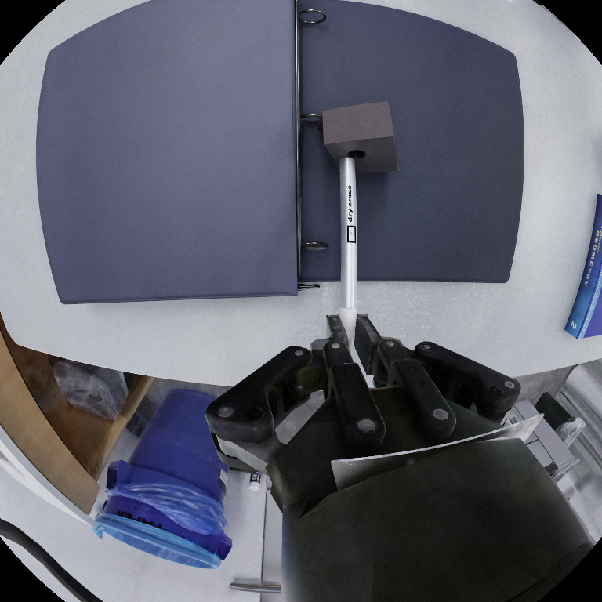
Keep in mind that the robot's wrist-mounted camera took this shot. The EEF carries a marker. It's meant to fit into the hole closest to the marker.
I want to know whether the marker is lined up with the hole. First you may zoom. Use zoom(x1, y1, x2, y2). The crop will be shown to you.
zoom(310, 130, 410, 230)
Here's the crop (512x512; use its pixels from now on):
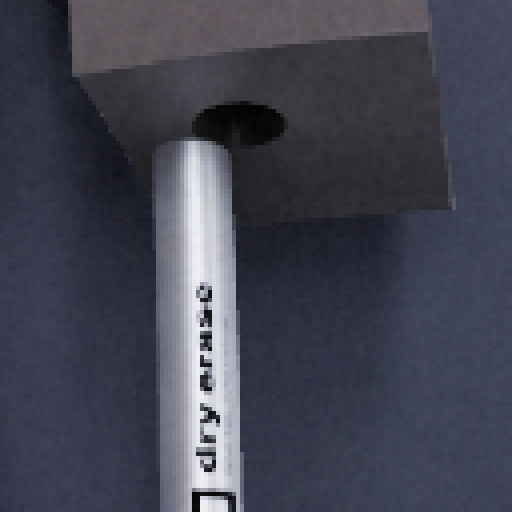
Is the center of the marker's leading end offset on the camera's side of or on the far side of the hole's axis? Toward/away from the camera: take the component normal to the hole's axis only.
far side
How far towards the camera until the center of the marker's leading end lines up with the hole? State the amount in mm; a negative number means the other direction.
5.7
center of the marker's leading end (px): (191, 152)
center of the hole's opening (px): (239, 125)
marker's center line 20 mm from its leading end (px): (196, 288)
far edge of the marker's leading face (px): (192, 169)
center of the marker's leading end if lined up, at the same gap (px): (239, 130)
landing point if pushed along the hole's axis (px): (190, 147)
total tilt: 1.8 degrees
